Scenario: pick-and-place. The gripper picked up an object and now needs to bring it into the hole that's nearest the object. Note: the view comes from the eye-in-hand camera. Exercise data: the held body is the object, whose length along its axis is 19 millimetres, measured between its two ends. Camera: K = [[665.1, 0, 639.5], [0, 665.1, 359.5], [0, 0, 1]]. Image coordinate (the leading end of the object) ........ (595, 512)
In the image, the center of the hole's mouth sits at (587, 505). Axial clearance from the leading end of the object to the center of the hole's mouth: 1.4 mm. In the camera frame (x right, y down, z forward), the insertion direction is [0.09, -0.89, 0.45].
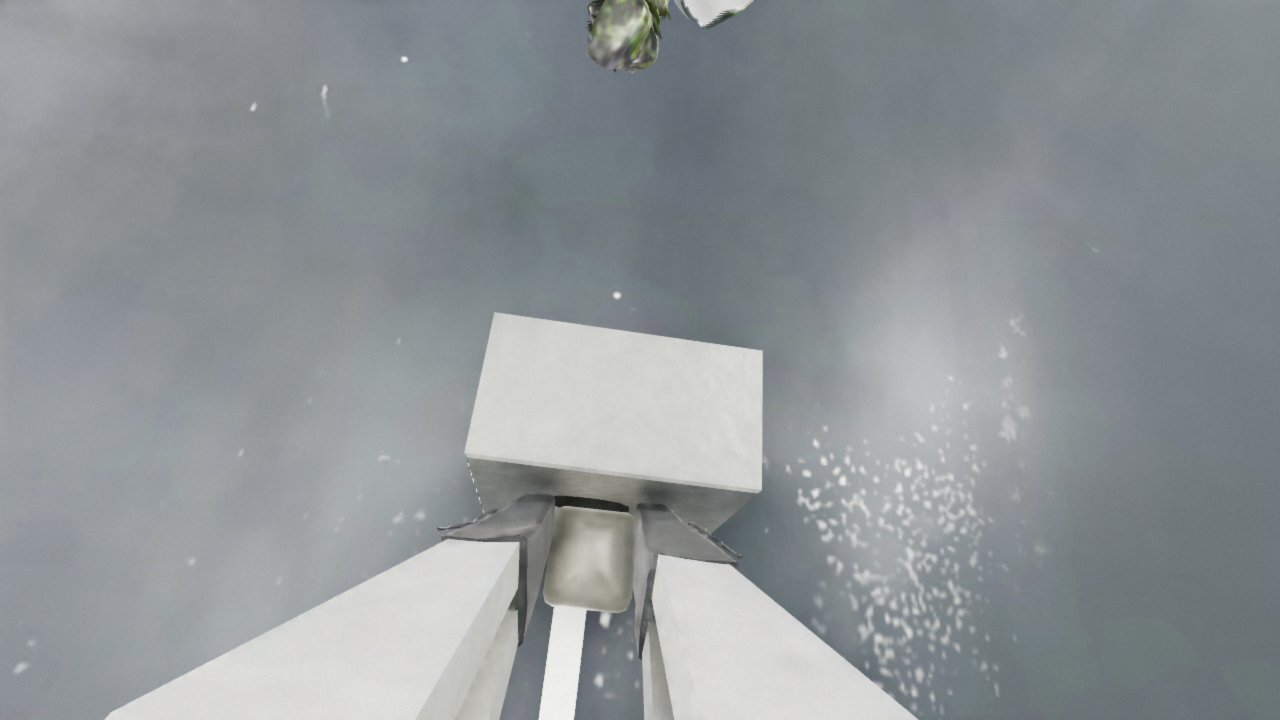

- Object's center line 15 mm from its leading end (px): (588, 585)
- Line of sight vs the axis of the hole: 76°
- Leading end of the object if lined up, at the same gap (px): (586, 511)
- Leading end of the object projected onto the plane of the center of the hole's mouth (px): (596, 505)
